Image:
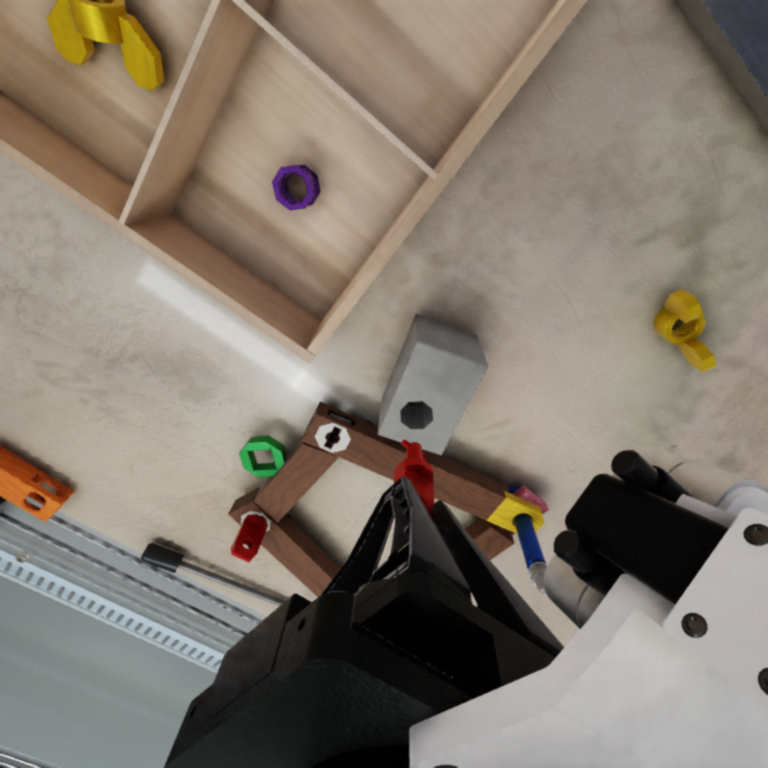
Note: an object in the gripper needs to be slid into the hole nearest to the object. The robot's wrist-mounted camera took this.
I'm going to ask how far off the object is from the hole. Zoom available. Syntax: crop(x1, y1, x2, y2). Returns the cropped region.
crop(340, 390, 470, 520)
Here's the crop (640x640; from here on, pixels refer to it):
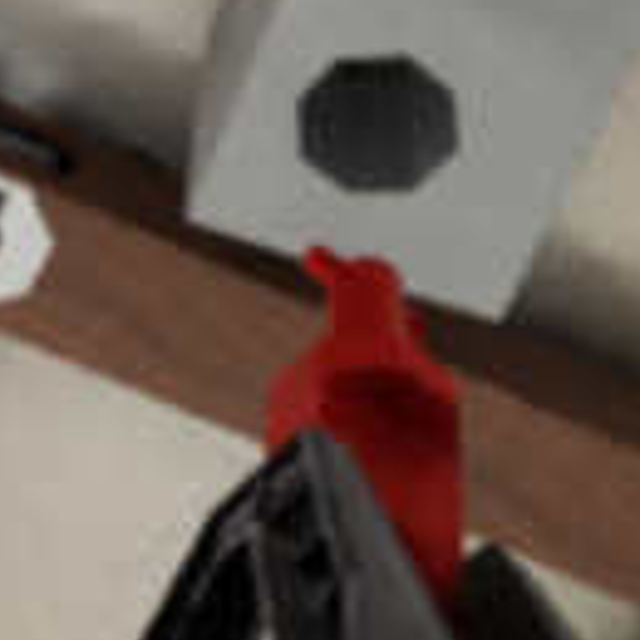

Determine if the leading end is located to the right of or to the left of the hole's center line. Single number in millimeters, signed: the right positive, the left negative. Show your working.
Leading end at (365, 279), hole at (376, 126)
Gap along the axis ≈ 33.3 mm
Pushed straight in, it lands at (363, 114)
Its miss has a component of 13.0 px to the left
Scale that way ≈ 8.33 px/mm
Offset = 13.0 / 8.33 = 1.6 mm
=> -1.6
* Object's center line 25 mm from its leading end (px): (364, 434)
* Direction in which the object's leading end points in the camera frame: [0.07, -0.46, 0.88]
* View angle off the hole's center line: 32 degrees
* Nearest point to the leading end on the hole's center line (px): (380, 292)
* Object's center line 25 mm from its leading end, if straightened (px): (367, 435)
